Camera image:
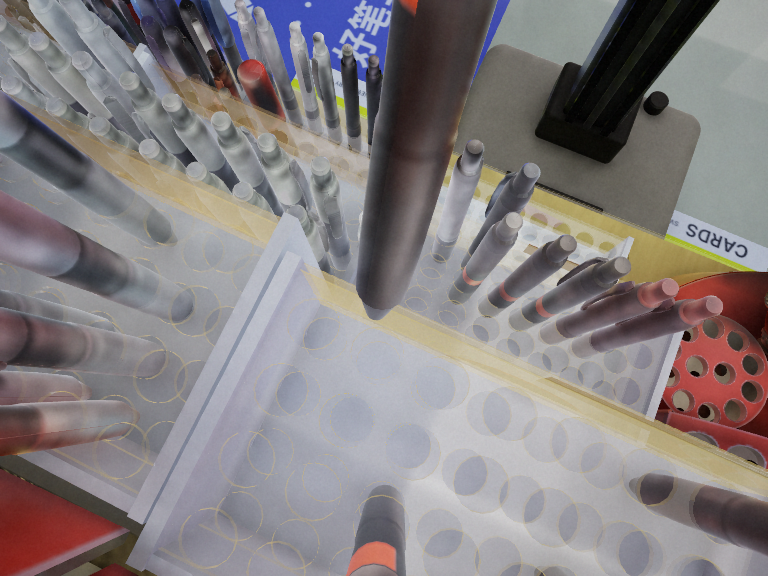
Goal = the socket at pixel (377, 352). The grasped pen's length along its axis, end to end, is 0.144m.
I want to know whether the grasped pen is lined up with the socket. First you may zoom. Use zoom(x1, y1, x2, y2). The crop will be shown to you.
zoom(300, 230, 480, 410)
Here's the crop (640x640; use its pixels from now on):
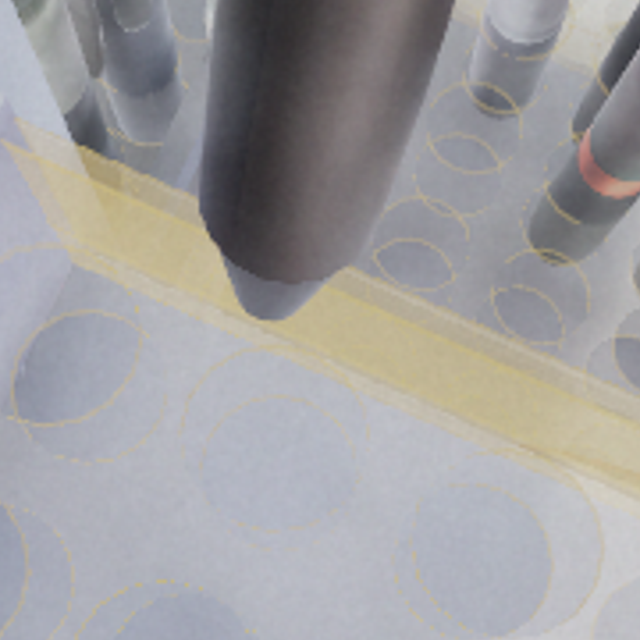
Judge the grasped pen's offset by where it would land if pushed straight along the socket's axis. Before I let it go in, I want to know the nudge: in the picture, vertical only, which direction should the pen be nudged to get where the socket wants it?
Down
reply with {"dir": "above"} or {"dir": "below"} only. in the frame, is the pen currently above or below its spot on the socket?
{"dir": "above"}
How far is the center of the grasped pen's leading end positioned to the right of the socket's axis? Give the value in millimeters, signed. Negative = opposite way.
-0.4
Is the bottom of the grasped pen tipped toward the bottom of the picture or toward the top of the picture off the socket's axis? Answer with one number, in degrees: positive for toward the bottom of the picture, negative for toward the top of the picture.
13
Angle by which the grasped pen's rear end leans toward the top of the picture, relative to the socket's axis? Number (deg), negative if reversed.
13
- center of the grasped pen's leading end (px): [268, 298]
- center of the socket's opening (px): [274, 436]
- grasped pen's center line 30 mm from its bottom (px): [324, 43]
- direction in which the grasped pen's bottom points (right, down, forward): [-0.10, 0.45, 0.89]
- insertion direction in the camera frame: [-0.01, 0.24, 0.97]
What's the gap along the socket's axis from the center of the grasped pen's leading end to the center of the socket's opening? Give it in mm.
Can't tell exactly from nearly end-on: about 13 to 28 mm. A look from the side would settle it.
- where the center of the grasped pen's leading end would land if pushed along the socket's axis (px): [269, 341]
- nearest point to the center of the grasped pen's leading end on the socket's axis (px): [274, 404]
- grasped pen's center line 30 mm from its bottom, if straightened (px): [264, 175]
